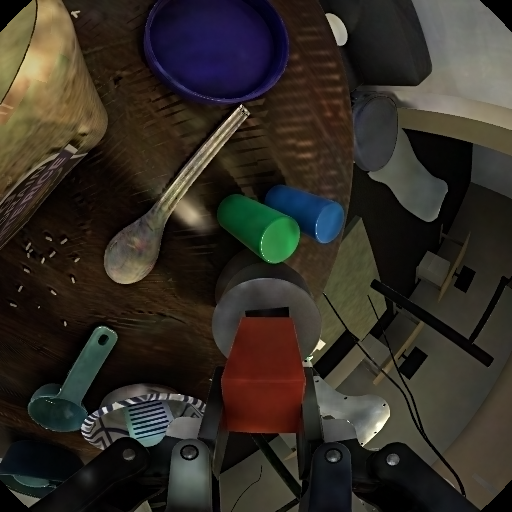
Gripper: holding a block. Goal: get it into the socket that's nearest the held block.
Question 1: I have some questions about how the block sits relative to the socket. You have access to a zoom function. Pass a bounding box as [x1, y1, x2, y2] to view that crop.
[180, 260, 380, 460]
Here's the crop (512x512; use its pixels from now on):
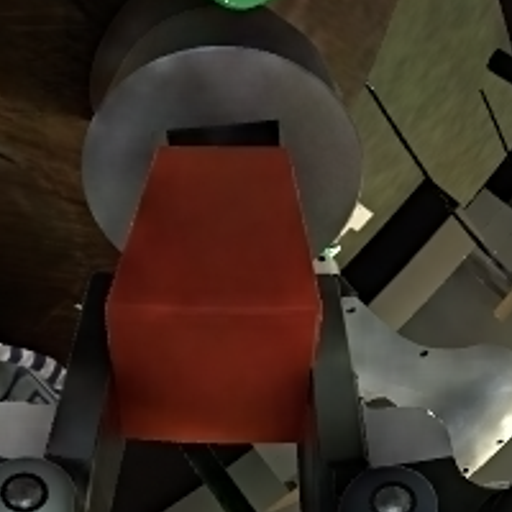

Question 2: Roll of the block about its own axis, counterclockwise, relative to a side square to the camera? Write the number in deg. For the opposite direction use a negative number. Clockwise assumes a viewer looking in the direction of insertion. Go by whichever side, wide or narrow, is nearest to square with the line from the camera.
+2

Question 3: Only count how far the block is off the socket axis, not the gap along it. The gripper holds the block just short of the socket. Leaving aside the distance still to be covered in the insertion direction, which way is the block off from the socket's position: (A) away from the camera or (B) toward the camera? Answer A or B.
B

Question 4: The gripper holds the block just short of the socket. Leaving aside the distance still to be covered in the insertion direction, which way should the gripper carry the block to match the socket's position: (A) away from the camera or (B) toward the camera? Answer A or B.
A

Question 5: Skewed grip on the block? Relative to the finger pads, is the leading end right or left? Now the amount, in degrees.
1° right

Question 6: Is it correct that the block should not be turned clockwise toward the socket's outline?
Yes

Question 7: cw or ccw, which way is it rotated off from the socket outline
cw

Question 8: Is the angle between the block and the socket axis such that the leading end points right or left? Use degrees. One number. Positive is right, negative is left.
0

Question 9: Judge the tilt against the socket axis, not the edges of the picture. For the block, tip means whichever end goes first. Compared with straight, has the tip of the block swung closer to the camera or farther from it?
farther
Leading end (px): (221, 203)
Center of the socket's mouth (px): (222, 182)
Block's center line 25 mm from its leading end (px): (218, 261)
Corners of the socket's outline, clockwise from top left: (149, 130), (281, 119), (289, 228), (167, 238)
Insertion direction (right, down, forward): [0.06, -0.21, 0.98]
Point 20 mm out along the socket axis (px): (220, 227)
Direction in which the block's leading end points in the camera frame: [0.07, -0.13, 0.99]
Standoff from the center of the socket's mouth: 13.2 mm
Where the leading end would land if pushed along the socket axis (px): (222, 175)
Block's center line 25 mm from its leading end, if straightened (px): (219, 270)
